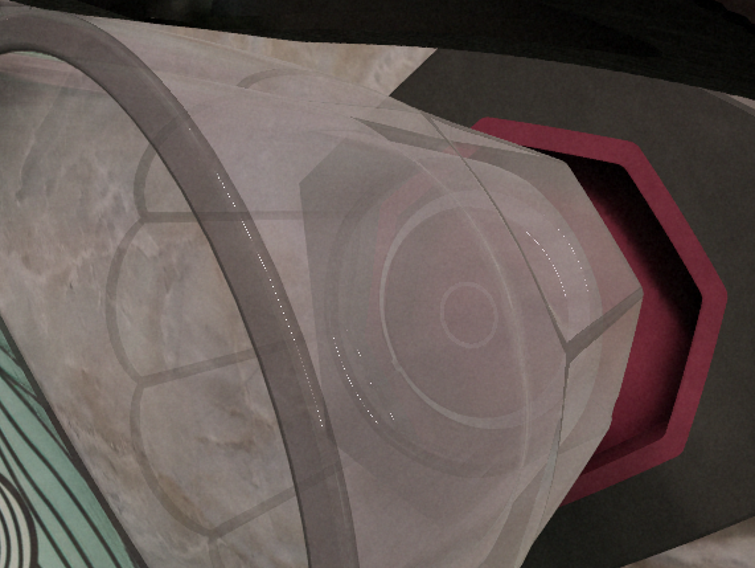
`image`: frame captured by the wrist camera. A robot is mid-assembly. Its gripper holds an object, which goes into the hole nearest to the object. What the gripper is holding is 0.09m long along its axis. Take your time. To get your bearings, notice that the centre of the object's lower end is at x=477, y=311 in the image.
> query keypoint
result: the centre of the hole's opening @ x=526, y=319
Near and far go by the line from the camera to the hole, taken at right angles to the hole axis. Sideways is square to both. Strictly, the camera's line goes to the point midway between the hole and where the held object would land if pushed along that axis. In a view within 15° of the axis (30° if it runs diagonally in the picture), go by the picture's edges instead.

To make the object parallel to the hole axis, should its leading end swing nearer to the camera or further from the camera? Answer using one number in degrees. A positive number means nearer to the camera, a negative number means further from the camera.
-1.4

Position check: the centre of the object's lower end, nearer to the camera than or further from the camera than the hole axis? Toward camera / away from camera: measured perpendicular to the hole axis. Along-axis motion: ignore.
Further

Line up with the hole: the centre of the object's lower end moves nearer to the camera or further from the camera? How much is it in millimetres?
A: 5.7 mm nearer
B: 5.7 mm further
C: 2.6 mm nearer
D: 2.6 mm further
A

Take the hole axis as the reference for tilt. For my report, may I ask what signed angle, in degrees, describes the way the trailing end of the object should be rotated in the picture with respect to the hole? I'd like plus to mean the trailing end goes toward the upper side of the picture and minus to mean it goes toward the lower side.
-2.0°
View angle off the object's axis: 29.6 degrees

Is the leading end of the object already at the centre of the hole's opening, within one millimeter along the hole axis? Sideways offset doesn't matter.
No
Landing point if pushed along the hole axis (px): x=492, y=305
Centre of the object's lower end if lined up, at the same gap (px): x=513, y=325
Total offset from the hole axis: 7.7 mm
